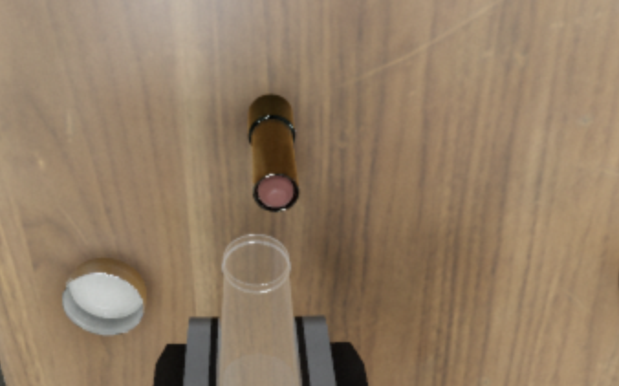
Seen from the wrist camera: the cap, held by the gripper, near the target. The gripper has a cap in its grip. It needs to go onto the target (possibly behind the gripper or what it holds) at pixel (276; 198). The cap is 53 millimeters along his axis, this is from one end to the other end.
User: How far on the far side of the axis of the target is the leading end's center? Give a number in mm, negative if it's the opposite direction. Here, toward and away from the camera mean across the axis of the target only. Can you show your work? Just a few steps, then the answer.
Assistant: Leading end at (256, 260), target at (276, 198)
Gap along the axis ≈ 32.1 mm
Pushed straight on, it lands at (254, 195)
Its miss has a component of 4.4 px toward the camera
Scale that way ≈ 2.63 px/mm
Offset = 4.4 / 2.63 = 1.7 mm
=> -1.7
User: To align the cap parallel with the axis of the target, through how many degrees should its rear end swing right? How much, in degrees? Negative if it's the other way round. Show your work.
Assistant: Leading end at (256, 260)
30 mm back along its center line: (258, 346)
If it were straight, that would be at (257, 344)
The difference has a component of 0.4 px right
At about 4.37 px/mm, that's 0.4 / 4.37 = 0.1 mm
Its rear end leans asin(0.1 / 30) = 0° that way
=> 0
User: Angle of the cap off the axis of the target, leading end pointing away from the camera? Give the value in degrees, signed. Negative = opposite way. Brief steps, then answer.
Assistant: If it were straight, the cap would be seen about 39° from end-on
It's seen about 40° from end-on
Its rear end leans 40 - 39 = 1° away from the camera, so its leading end points toward the camera
=> -1
